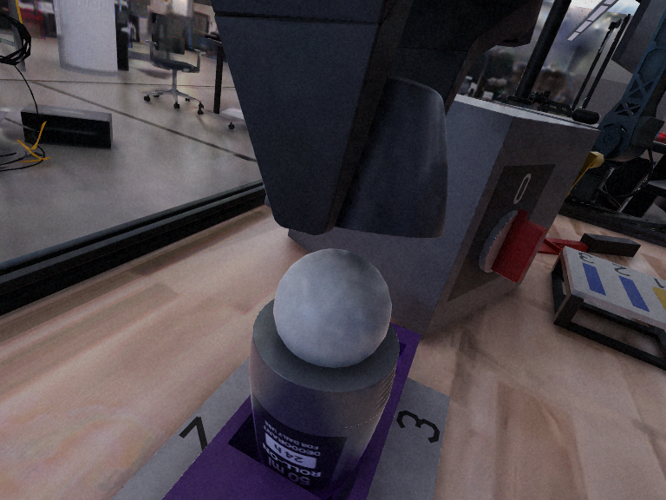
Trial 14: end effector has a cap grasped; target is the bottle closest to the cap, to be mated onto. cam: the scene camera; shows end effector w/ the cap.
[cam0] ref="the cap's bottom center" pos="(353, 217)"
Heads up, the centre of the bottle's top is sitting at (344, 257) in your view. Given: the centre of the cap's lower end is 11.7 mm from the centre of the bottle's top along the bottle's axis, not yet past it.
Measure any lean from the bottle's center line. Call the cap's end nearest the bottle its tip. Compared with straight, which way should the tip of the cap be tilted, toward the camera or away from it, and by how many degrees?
Away from the camera, 15°

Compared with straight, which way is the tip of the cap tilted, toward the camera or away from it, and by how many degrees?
Toward the camera, 15°

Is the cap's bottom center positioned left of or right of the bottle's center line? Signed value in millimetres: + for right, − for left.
-1

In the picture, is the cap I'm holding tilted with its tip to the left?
No

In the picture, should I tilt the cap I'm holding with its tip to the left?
Yes

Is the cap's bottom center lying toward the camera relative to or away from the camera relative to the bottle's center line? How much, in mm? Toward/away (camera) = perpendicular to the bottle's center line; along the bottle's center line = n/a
0 mm

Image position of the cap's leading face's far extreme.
(356, 209)

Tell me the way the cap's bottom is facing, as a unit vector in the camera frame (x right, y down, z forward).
[-0.17, 0.96, 0.21]

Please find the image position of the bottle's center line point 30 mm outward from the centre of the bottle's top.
(373, 146)

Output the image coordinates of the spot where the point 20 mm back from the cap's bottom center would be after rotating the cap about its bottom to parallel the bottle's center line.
(373, 138)

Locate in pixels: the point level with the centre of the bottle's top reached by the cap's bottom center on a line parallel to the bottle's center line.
(343, 256)
